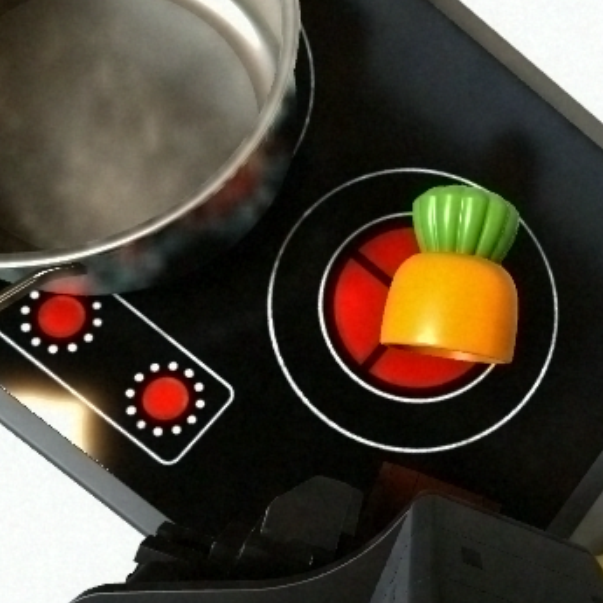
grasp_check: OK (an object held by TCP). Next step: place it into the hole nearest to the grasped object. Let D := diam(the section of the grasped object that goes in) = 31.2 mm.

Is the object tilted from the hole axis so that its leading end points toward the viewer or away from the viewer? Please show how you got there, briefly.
If it were straight, the object would be seen about 98° from end-on
It's seen about 88° from end-on
Its rear end leans 98 - 88 = 10° toward the viewer, so its leading end points away from the viewer
Final answer: away
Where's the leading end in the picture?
[443, 482]
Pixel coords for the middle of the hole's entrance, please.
[446, 353]
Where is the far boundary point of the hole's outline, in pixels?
[446, 357]
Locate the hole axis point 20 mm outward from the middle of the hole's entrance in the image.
[435, 424]
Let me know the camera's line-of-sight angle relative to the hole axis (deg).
86
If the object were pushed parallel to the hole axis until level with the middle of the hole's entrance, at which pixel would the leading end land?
[462, 352]
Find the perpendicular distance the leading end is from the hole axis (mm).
15.6
